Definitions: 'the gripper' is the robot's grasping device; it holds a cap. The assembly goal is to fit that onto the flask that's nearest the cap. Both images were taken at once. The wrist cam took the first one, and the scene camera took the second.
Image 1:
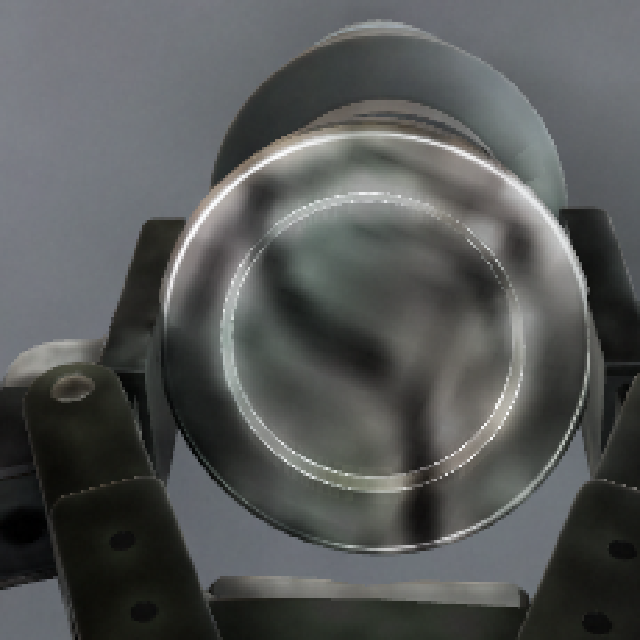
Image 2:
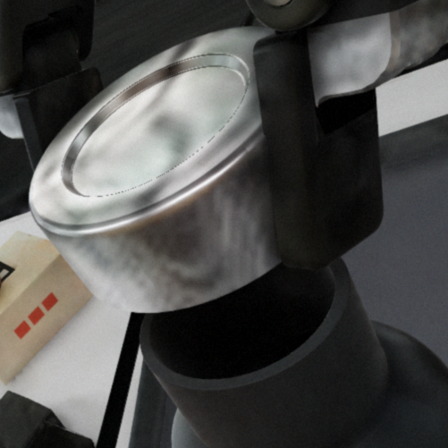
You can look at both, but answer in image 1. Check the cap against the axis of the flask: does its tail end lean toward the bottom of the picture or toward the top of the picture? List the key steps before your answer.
Leading end at (371, 308)
20 mm back along its center line: (369, 337)
If it were straight, that would be at (370, 344)
The difference has a component of 7.2 px toward the top of the picture
At about 7.54 px/mm, that's 7.2 / 7.54 = 1.0 mm
Its tail end leans asin(1.0 / 20) = 3° that way, so its leading end points toward the bottom of the picture
So: Up
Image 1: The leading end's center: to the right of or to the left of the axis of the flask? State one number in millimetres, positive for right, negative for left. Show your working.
Leading end at (371, 308), flask at (387, 256)
Gap along the axis ≈ 28.1 mm
Pushed straight on, it lands at (372, 269)
Its miss has a component of 14.8 px left
Scale that way ≈ 6.08 px/mm
Offset = 14.8 / 6.08 = 2.4 mm
So: -2.4
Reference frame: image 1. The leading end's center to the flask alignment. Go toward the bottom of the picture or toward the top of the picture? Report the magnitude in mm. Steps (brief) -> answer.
Leading end at (371, 308), flask at (387, 256)
Gap along the axis ≈ 28.1 mm
Pushed straight on, it lands at (372, 269)
Its miss has a component of 13.3 px toward the bottom of the picture
Scale that way ≈ 5.92 px/mm
Offset = 13.3 / 5.92 = 2.2 mm
So: Up, 2.2 mm
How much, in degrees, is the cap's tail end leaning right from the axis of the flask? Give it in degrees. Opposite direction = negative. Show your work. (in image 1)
Leading end at (371, 308)
20 mm back along its center line: (369, 337)
If it were straight, that would be at (370, 344)
The difference has a component of 1.0 px left
At about 7.78 px/mm, that's 1.0 / 7.78 = 0.1 mm
Its tail end leans asin(0.1 / 20) = 0° that way
So: 0
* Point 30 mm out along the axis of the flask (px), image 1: (388, 297)
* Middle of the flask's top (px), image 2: (235, 306)
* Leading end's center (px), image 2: (200, 210)
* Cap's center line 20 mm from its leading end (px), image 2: (156, 137)
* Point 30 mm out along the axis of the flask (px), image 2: (181, 210)
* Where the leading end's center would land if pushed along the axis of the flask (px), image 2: (249, 301)
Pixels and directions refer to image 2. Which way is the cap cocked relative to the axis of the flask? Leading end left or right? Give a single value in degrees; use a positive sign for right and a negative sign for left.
2
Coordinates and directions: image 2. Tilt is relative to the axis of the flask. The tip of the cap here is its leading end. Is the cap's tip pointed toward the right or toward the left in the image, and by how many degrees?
Toward the right, 2°
